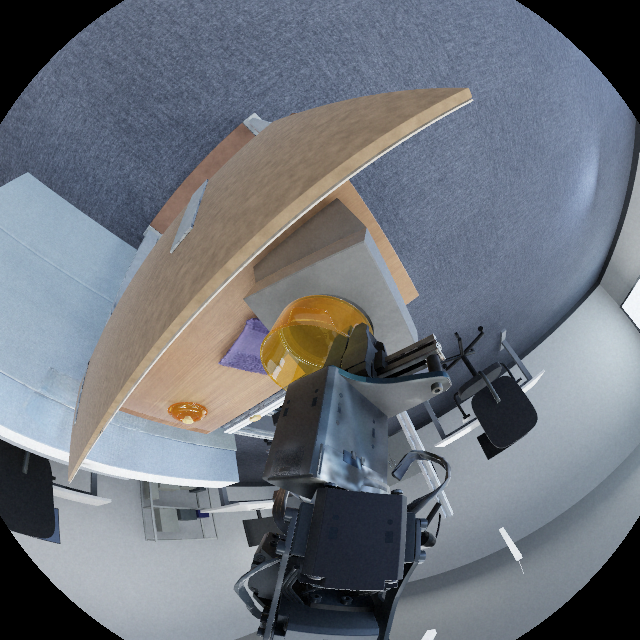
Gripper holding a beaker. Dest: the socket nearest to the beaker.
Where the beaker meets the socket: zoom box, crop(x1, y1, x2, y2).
crop(260, 230, 450, 420)
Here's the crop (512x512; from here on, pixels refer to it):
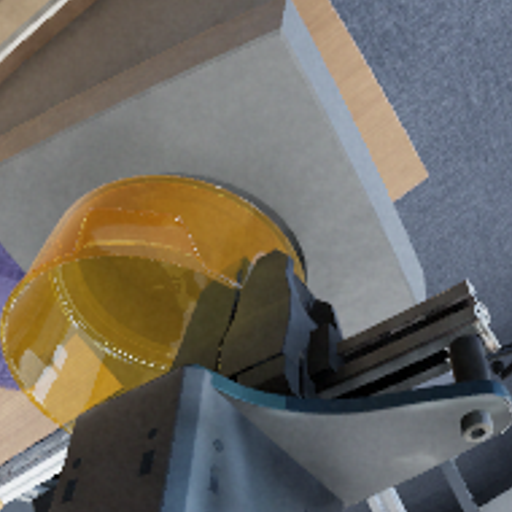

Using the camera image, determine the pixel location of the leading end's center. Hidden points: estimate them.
(175, 283)

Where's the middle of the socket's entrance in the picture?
(189, 272)

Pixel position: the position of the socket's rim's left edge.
(77, 239)

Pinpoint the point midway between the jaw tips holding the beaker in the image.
(268, 281)

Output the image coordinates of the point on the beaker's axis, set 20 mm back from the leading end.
(161, 327)

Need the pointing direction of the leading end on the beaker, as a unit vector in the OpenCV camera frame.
[0.21, -0.59, 0.78]

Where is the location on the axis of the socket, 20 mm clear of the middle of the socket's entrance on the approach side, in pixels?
(178, 311)

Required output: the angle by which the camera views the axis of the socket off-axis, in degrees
43

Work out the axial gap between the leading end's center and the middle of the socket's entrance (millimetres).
27

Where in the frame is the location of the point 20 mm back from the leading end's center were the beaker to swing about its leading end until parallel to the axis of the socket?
(161, 329)

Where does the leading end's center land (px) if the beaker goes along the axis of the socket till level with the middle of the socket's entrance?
(191, 230)

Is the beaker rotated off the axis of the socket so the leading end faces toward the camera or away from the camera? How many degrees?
2° away

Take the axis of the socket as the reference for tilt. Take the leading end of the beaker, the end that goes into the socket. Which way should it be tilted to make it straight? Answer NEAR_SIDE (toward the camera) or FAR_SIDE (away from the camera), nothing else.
NEAR_SIDE

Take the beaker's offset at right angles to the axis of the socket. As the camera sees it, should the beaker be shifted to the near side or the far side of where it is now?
the far side

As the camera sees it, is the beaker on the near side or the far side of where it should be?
the near side
